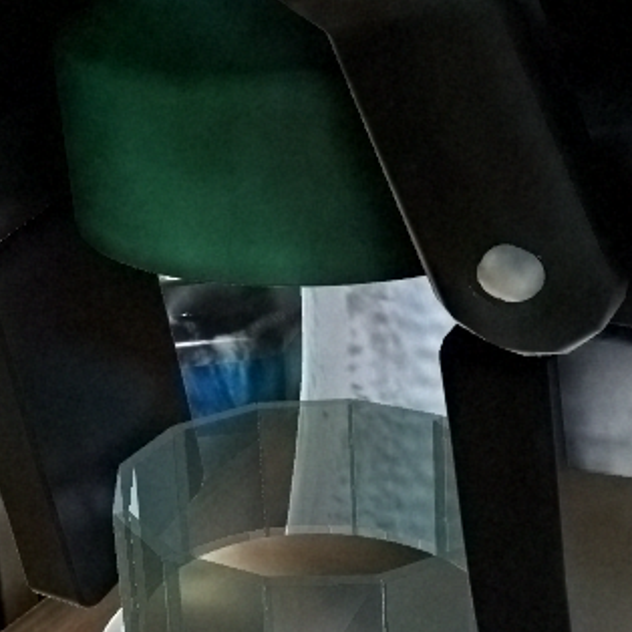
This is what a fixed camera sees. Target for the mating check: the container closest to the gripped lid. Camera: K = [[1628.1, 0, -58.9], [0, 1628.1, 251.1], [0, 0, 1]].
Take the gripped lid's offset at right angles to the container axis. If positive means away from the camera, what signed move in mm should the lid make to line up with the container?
-2.1 mm

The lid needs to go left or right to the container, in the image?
Left
